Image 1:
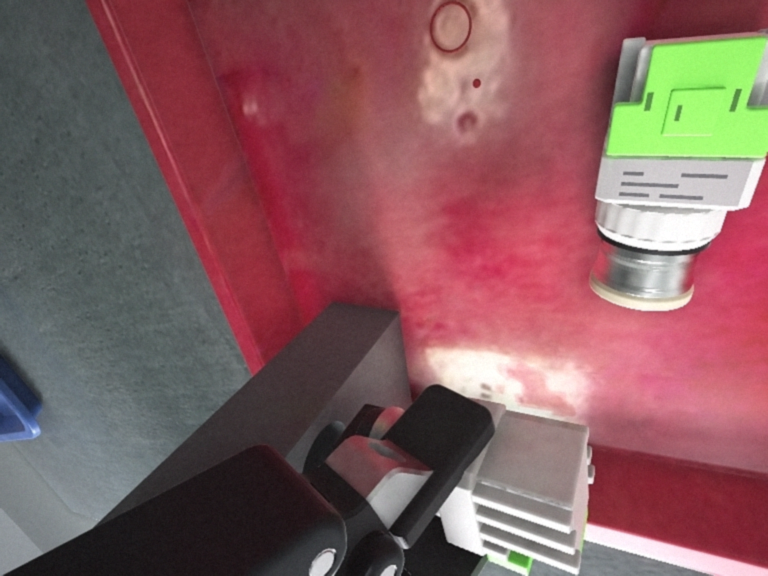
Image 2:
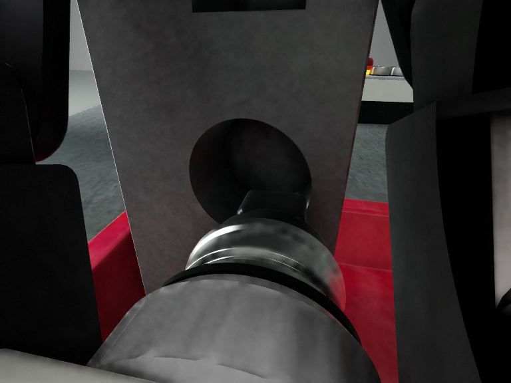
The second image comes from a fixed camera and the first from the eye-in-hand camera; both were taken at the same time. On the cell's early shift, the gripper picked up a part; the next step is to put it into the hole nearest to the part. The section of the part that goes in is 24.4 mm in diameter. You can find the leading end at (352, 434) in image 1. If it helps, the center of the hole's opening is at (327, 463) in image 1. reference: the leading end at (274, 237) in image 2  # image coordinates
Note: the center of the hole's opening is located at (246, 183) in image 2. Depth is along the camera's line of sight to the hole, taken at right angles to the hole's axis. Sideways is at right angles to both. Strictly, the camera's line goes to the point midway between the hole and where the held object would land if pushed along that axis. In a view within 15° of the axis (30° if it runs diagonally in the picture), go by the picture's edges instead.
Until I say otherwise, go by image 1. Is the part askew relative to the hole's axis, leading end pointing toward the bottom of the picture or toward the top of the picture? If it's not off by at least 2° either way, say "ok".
ok
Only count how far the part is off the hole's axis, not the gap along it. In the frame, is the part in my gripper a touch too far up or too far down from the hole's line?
up
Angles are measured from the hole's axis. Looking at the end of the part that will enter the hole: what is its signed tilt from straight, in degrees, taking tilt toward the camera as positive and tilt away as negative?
-7°
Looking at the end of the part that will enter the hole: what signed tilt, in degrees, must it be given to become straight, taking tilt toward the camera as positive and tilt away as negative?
7°
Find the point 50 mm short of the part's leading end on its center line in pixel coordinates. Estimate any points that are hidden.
(497, 477)
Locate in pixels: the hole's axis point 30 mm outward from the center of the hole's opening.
(406, 491)
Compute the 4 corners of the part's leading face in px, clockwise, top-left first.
(364, 401), (372, 424), (338, 471), (329, 446)
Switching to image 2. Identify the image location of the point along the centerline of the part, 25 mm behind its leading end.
(248, 350)
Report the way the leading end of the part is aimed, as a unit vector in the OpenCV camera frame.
[0.19, -0.39, 0.90]
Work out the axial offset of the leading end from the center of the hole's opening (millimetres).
7.3 mm
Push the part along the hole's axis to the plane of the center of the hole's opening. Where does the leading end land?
(281, 219)
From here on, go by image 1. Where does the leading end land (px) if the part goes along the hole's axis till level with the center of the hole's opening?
(334, 429)
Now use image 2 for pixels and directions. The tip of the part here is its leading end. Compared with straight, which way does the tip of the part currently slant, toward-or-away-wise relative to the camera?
Away from the camera
